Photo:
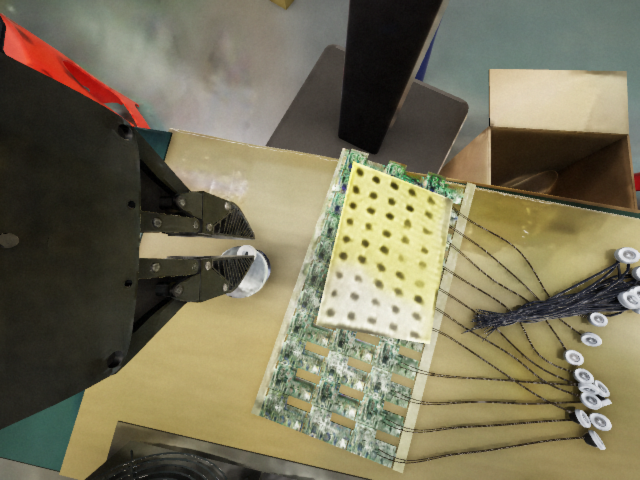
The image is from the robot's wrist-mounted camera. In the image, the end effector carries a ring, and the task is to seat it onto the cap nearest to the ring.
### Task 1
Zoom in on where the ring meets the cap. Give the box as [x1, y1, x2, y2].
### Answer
[170, 150, 330, 310]
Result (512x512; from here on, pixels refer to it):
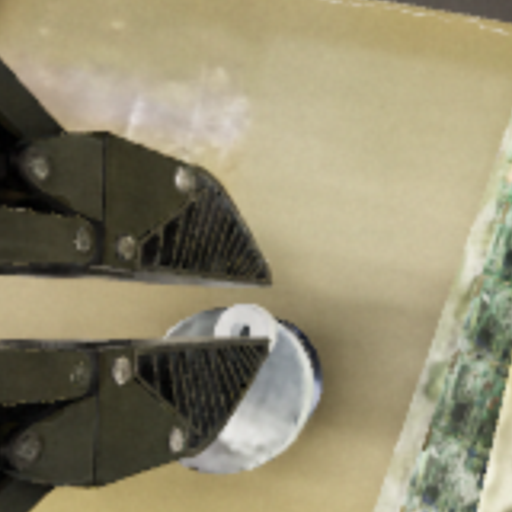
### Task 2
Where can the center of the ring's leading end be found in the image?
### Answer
(249, 334)
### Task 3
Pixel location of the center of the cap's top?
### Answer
(222, 389)
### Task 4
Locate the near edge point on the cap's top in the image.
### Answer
(304, 399)
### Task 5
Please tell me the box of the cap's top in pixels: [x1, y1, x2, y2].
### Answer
[139, 307, 304, 474]
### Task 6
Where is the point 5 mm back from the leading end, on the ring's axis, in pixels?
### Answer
(240, 332)
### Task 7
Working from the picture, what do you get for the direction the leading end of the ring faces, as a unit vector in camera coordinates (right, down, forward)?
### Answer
[0.19, 0.17, 0.97]
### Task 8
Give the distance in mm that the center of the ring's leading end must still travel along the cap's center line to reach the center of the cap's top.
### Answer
5.9 mm
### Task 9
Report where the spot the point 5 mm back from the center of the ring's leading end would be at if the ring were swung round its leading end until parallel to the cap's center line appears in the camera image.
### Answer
(243, 333)
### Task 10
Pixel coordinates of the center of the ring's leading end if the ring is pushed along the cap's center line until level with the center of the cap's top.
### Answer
(256, 336)
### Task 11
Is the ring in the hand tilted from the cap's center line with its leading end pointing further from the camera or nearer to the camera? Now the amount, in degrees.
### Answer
Hard to tell from this view: probably between 28° nearer and 7° further. A closer look or another angle would help.
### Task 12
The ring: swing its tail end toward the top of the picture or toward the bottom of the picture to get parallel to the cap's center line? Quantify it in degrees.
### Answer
Unclear from this view: somewhere between 8° up and 27° down. A closer look or another angle would help.
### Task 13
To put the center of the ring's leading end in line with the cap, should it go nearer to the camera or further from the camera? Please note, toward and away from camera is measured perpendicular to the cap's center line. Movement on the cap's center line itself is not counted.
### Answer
further
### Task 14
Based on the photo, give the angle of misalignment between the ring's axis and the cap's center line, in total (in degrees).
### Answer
10
